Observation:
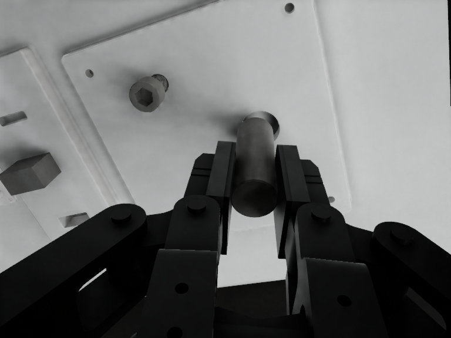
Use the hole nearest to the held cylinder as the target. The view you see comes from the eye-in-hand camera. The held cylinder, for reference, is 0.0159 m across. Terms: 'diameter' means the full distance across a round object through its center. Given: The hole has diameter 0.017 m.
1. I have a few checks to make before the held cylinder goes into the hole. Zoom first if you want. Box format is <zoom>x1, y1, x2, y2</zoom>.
<zoom>190, 80, 340, 230</zoom>
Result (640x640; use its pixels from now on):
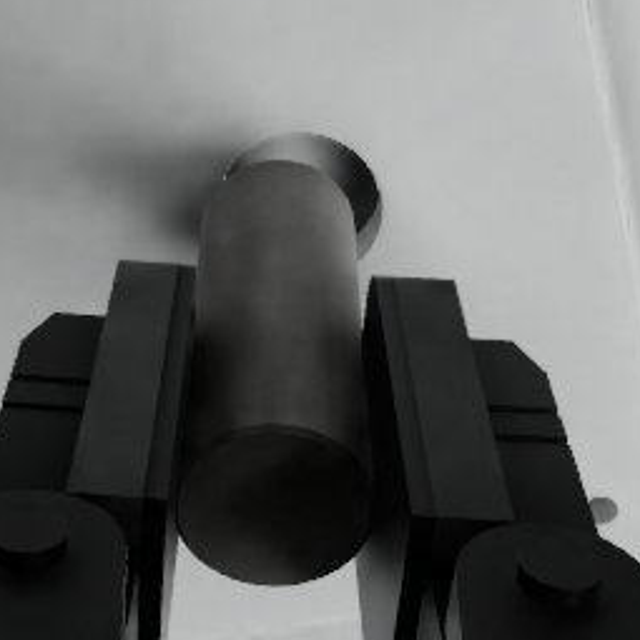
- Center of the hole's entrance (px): (299, 210)
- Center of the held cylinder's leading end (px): (277, 227)
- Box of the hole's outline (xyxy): [218, 133, 380, 282]
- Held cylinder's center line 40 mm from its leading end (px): (274, 444)
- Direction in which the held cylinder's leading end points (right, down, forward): [0.08, -0.54, 0.84]
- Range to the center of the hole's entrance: 16.5 cm
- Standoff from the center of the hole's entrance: 0.003 m
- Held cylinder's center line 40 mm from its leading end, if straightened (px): (247, 427)
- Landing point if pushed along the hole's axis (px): (279, 215)
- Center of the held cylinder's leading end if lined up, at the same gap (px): (297, 222)

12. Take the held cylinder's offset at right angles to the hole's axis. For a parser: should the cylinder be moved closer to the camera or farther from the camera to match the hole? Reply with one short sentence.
It should be moved closer to the camera.

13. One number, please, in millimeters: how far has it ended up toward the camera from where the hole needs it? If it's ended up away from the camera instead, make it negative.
-1 mm

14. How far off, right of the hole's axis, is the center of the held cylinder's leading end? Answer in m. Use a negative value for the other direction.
-0.002

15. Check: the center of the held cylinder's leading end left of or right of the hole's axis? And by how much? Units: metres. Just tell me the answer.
Left, 0.002 m

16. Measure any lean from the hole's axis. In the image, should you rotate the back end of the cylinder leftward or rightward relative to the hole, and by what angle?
Leftward, 3°

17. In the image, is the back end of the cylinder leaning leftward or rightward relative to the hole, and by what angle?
Rightward, 3°

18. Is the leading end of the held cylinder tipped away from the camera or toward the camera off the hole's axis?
Toward

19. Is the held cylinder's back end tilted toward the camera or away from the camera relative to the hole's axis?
Away
